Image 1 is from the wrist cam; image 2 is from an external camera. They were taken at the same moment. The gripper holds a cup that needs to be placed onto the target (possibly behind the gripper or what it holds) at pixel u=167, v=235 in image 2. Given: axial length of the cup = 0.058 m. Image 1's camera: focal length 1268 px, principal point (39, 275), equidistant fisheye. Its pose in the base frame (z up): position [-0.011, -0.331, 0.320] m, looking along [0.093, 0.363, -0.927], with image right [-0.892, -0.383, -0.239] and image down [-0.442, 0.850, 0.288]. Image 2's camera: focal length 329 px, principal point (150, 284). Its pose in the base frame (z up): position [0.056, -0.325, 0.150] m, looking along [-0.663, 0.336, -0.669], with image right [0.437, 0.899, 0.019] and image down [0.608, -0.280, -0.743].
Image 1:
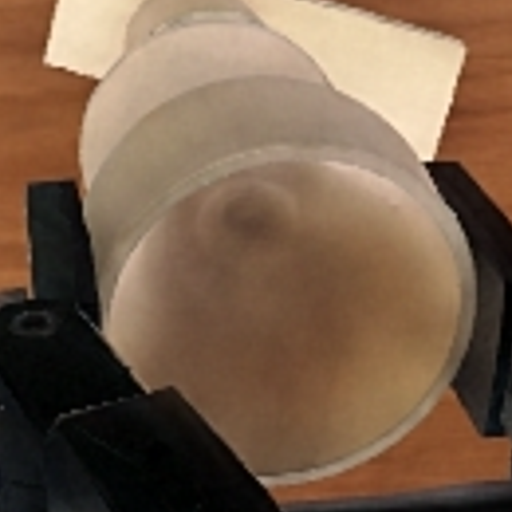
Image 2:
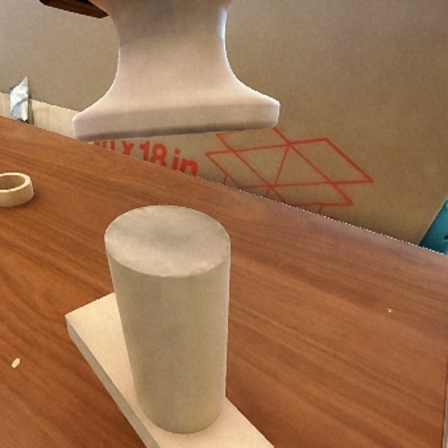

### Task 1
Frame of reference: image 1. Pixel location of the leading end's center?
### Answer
(211, 142)

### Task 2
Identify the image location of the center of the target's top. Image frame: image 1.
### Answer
(212, 99)

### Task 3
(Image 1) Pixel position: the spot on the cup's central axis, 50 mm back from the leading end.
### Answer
(275, 297)

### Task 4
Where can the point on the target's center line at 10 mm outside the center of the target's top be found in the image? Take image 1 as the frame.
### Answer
(206, 108)

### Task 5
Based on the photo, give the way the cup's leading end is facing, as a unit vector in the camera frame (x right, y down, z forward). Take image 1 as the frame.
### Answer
[-0.03, -0.47, 0.88]

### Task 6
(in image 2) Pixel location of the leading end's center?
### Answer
(173, 135)

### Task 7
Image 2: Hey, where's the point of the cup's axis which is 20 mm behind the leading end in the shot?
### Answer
(169, 18)

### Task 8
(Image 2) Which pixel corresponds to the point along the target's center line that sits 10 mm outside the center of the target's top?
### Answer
(169, 198)

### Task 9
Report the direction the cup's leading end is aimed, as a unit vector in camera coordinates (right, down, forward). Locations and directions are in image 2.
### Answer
[0.06, 0.91, 0.40]

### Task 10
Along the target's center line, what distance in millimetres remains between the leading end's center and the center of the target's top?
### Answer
22.4 mm

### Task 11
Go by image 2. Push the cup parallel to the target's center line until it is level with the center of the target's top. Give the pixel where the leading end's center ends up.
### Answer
(167, 227)

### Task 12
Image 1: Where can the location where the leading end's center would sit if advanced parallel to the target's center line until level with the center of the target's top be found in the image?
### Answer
(225, 118)

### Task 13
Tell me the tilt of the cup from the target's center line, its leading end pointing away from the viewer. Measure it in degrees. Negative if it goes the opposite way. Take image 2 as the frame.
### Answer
-18

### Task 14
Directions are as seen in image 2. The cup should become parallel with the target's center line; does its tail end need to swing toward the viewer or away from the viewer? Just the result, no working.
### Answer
Toward

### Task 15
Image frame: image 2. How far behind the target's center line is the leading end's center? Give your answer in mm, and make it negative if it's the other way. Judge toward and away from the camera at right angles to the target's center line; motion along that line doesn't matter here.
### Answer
3.9

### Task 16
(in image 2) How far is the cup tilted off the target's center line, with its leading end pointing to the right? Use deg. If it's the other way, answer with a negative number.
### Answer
6

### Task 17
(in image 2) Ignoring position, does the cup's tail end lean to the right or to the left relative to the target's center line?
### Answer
Left

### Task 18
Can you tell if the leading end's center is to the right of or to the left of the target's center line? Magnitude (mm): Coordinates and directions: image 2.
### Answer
0.0 mm

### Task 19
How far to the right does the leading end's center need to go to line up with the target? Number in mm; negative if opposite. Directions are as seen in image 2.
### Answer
0.0
